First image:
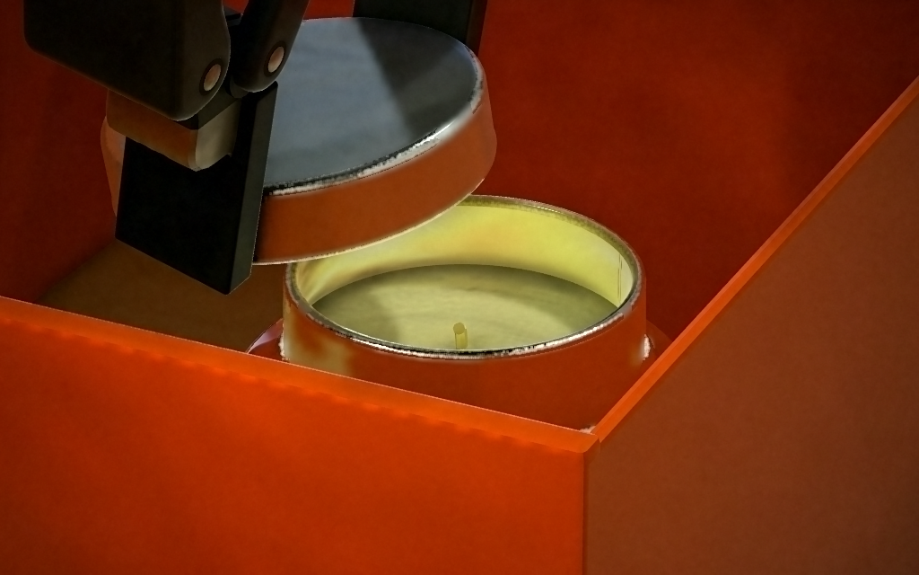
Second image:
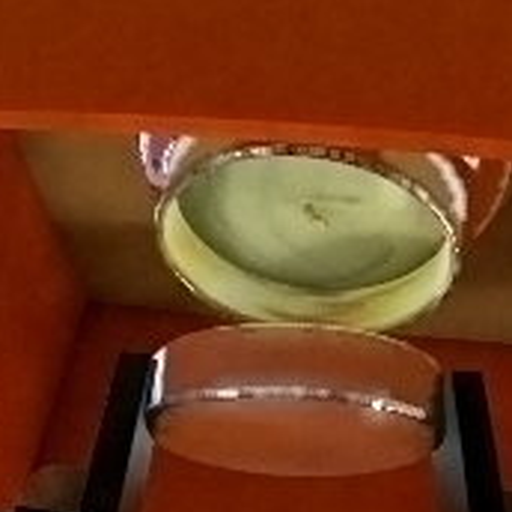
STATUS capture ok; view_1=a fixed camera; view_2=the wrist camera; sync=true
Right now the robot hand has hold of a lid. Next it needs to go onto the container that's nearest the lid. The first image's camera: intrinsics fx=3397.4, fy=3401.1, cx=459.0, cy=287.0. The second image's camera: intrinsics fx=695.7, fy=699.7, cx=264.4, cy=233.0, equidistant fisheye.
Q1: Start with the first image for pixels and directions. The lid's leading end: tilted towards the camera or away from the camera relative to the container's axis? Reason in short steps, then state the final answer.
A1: If it were straight, the lid would be seen about 65° from end-on
It's seen about 64° from end-on
Its rear end leans 65 - 64 = 1° towards the camera, so its leading end points away from the camera
Answer: Away

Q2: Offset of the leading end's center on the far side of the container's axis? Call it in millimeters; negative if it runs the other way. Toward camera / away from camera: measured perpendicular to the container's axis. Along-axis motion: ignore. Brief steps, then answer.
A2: The first image: leading end at (304, 171), container at (464, 269)
The second image: leading end at (295, 384), container at (304, 261)
Let g be the gap along the axis, d the offset away from the first image's camera, and s the offset to the right in the first image
s ≈ -25.9 mm
In the first image it looks 15.8 mm out along the axis: 0.9 g + 0.45 d + 0.01 s = 15.8
In the second image it looks 2.3 mm across the axis (right is positive): -0.83 d - 0.55 s = 2.3
Solving: g = 10.6 mm, d = 14.4 mm
Answer: 14.4

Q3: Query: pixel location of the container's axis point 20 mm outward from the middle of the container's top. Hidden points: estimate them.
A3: (465, 156)

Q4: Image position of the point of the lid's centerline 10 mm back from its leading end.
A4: (294, 117)

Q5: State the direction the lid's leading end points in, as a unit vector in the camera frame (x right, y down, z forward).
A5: [0.14, 0.87, 0.48]

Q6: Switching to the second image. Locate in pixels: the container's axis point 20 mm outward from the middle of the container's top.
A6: (289, 355)

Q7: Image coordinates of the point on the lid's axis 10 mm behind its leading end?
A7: (293, 428)

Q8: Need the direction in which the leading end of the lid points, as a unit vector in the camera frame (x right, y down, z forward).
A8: [0.06, -0.85, 0.53]

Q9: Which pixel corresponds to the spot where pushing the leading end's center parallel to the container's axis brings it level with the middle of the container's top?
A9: (302, 340)

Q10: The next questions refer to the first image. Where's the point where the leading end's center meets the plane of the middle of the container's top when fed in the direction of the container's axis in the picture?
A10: (305, 231)
